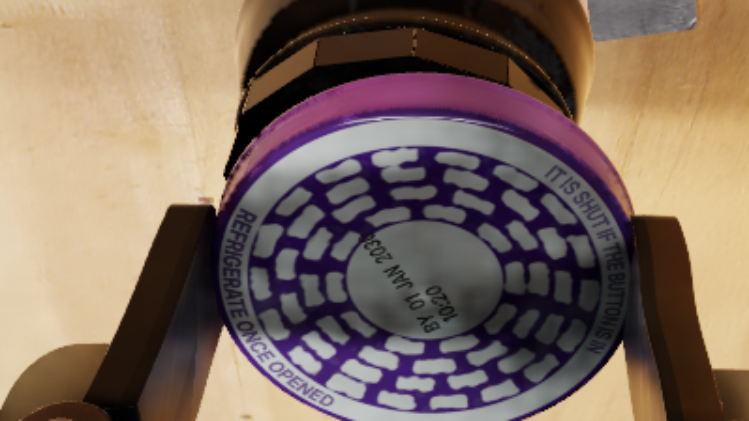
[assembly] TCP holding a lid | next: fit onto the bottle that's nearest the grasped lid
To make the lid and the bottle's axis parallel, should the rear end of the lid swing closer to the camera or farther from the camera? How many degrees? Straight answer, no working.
Farther, 11°
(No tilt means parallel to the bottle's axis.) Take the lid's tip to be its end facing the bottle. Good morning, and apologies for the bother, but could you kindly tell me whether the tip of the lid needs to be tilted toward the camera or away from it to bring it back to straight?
Toward
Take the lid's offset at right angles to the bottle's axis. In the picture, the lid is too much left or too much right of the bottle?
Too much right
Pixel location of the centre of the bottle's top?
(399, 190)
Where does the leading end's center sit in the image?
(426, 250)
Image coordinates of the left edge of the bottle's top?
(223, 177)
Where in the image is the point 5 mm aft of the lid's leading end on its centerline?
(425, 272)
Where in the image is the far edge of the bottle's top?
(393, 296)
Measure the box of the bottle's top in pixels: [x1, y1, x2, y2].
[225, 56, 574, 297]
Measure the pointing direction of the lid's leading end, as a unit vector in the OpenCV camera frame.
[0.02, -0.45, 0.89]
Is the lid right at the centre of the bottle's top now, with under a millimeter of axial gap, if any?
No
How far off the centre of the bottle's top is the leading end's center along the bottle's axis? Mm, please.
12.8 mm
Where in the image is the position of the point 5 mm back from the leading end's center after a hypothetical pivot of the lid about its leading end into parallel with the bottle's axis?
(425, 276)
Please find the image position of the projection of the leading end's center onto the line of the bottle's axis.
(394, 250)
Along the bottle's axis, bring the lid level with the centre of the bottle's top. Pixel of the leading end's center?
(430, 190)
